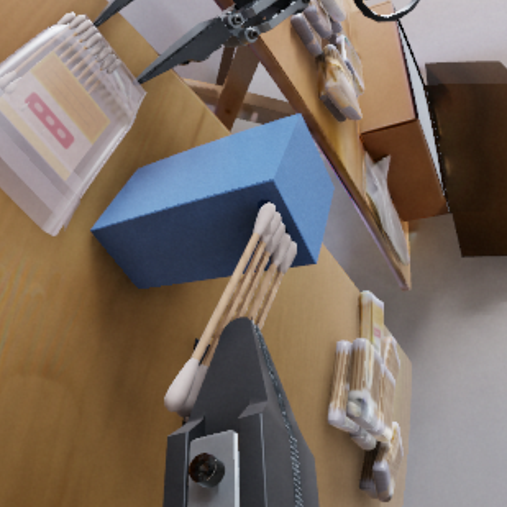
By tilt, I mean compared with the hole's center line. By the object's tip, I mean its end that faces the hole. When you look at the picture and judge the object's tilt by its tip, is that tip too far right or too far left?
The tip is too far right.
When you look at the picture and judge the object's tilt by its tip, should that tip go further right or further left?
The tip should go further left.
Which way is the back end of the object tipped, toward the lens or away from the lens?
Away from the lens
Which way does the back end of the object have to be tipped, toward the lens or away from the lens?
Toward the lens
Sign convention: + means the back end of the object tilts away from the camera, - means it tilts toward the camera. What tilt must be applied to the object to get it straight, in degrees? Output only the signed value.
-3
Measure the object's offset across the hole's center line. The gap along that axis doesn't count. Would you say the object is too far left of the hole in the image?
No
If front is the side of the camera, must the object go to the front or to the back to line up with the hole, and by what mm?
To the back, 4 mm.
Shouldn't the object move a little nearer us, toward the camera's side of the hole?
No
